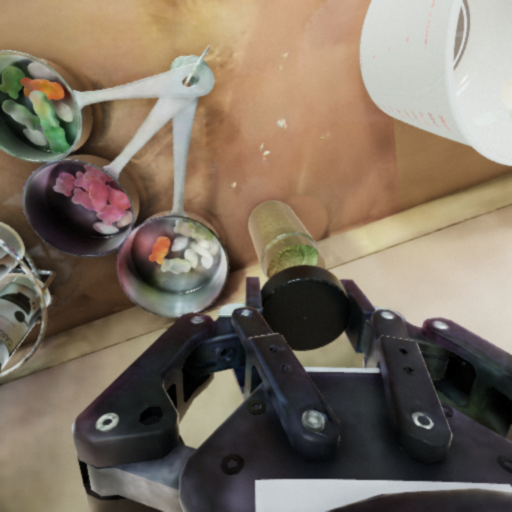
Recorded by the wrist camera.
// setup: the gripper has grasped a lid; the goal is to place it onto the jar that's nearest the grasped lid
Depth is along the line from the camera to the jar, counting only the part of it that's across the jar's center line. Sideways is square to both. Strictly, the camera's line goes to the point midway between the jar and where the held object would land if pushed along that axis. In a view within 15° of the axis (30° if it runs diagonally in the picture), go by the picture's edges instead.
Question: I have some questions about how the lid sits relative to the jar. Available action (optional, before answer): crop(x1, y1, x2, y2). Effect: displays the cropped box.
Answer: crop(180, 180, 380, 380)
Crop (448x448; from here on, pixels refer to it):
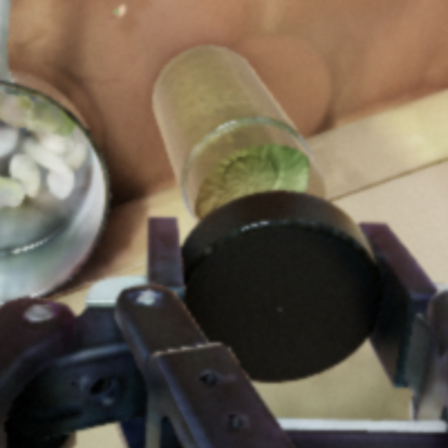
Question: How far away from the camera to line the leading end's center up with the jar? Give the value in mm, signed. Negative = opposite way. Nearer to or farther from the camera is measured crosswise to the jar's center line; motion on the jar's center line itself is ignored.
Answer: +13
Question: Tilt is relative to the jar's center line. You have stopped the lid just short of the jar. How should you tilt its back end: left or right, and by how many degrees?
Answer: Right, 7°
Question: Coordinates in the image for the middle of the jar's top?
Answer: x=250, y=183
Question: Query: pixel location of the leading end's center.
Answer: x=271, y=274
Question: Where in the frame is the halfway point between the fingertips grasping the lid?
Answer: x=263, y=254
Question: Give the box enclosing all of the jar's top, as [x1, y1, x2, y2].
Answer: [191, 130, 308, 233]
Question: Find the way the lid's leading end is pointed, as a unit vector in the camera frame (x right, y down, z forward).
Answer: [-0.02, -0.48, 0.88]
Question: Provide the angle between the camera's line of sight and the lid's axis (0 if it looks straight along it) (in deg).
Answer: 38 degrees
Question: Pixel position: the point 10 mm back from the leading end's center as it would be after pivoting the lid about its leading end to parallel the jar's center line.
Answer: x=284, y=301
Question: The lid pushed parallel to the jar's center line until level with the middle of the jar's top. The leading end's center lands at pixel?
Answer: x=218, y=159
